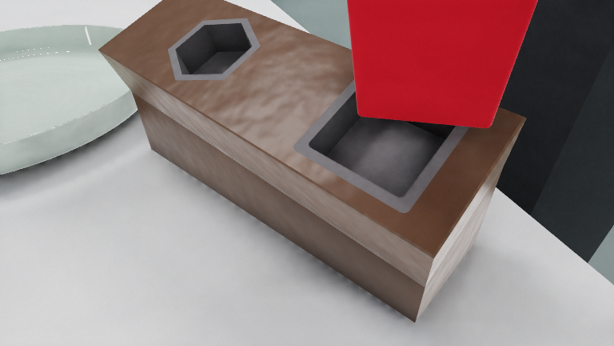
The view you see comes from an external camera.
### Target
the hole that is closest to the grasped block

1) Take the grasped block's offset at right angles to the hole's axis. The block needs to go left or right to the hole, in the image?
Left

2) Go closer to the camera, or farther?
Closer.

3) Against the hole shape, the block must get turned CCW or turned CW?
CW
